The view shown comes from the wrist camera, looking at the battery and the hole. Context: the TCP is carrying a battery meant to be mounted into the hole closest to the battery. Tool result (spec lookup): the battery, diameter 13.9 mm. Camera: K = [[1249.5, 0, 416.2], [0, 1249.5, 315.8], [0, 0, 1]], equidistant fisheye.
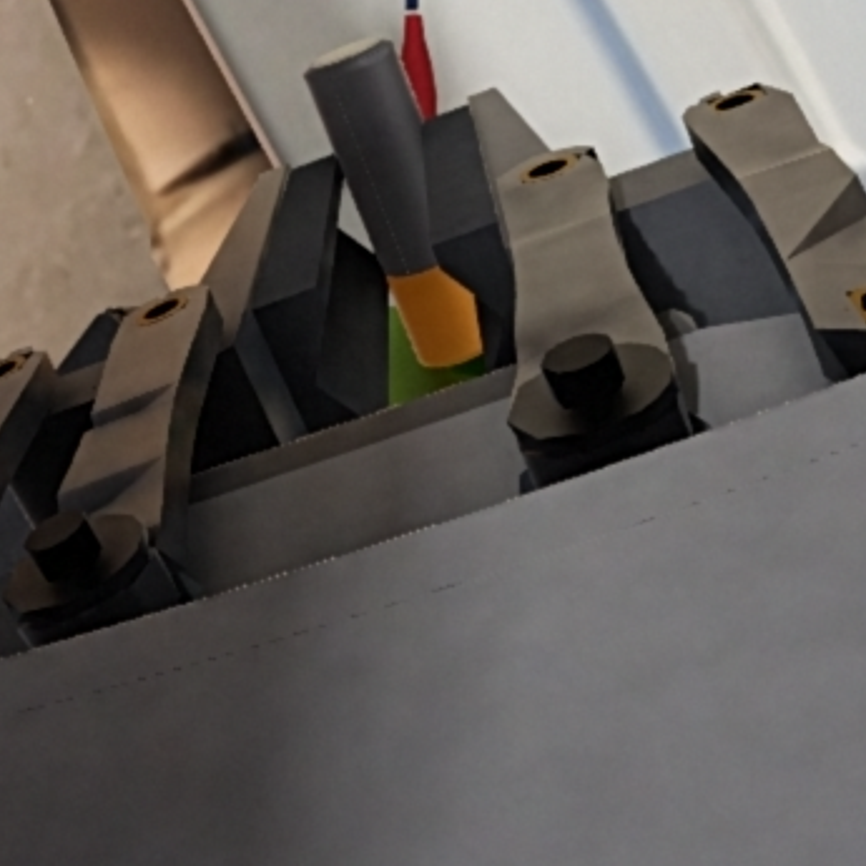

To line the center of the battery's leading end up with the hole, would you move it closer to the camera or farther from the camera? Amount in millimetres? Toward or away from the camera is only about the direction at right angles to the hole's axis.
Farther, 2.2 mm
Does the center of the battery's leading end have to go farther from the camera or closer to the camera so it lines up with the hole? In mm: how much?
Farther, 2.2 mm
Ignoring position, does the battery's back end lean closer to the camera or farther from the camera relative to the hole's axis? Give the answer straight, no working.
Farther
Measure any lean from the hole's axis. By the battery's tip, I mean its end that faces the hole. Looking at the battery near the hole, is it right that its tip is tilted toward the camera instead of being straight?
Yes
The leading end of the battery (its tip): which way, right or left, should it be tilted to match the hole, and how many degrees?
Left, 3°
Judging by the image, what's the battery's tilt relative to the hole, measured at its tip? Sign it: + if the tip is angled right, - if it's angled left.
3°
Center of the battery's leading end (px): [464, 353]
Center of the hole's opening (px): [491, 342]
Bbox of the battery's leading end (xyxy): [427, 333, 502, 374]
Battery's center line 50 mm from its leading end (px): [346, 54]
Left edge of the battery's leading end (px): [427, 367]
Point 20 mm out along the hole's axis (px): [456, 235]
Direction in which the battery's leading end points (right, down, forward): [0.35, 0.87, 0.36]
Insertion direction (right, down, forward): [0.29, 0.81, 0.50]
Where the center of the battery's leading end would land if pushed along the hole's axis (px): [466, 358]
